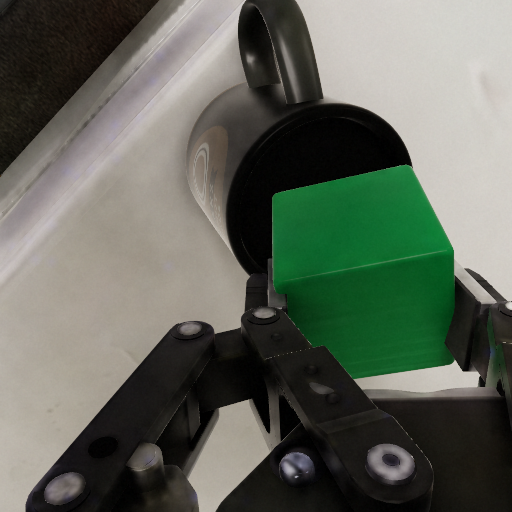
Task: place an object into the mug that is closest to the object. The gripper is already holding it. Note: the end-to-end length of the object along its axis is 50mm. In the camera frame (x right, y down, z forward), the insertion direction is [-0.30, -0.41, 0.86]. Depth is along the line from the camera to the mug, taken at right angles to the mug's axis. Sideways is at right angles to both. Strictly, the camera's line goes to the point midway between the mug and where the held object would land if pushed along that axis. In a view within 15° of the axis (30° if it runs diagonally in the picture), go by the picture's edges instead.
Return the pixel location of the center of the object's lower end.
x=348, y=232
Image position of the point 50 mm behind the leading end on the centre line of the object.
x=371, y=328
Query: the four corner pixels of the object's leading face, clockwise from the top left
x=270, y=192, x=410, y=161, x=418, y=268, x=298, y=290
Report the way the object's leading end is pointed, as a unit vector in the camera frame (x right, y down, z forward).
[0.02, -0.62, 0.79]
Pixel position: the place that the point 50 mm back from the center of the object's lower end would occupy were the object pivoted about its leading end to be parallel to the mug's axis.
x=428, y=295
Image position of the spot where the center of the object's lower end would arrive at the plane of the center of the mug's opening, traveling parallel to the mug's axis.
x=324, y=213
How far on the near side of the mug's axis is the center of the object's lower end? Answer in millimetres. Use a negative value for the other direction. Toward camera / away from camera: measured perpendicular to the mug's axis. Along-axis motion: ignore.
+0.4
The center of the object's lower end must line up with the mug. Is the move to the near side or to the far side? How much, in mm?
far side, 0.4 mm
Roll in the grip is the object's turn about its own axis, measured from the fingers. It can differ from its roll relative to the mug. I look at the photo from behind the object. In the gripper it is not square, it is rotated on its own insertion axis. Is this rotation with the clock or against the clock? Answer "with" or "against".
against
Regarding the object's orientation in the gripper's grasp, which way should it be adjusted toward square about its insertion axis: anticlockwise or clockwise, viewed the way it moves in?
Clockwise
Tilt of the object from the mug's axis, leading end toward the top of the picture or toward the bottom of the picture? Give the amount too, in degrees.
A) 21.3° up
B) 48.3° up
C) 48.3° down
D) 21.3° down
A
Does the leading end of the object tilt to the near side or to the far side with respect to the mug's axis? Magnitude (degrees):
far side, 5.9°
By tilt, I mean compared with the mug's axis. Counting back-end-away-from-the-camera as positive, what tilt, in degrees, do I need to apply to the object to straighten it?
5.9 degrees
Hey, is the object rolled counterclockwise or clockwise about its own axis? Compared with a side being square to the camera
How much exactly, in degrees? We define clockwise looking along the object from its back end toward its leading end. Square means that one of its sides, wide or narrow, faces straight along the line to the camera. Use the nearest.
clockwise, 2.6°
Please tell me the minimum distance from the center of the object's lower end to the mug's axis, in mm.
1.5 mm
